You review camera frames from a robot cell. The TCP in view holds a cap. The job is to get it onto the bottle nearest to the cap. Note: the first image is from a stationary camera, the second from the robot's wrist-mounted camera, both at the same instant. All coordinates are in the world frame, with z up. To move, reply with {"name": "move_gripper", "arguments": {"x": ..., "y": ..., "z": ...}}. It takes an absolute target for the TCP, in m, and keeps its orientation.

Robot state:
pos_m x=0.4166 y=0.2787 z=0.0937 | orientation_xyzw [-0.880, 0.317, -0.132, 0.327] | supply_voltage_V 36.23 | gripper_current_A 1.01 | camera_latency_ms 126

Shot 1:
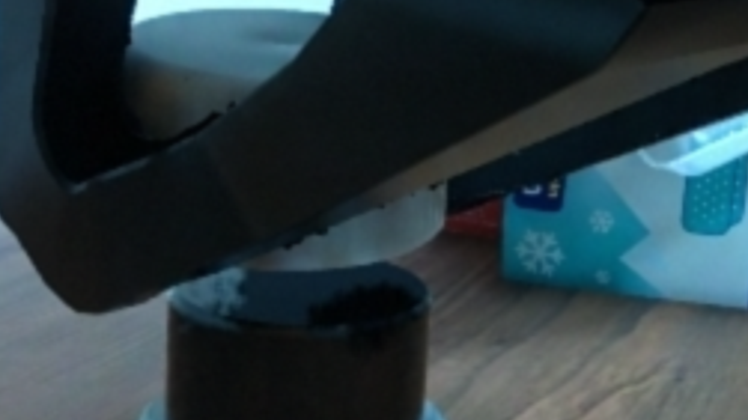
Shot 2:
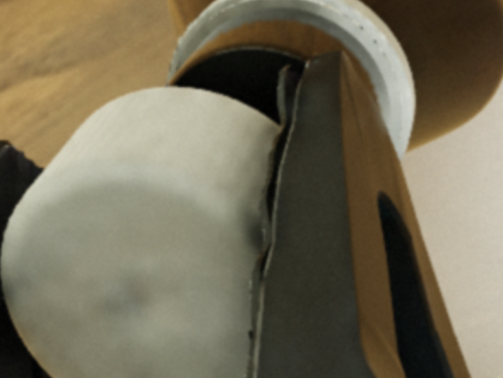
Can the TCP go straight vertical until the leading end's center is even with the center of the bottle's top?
{"name": "move_gripper", "arguments": {"x": 0.4166, "y": 0.2787, "z": 0.0846}}
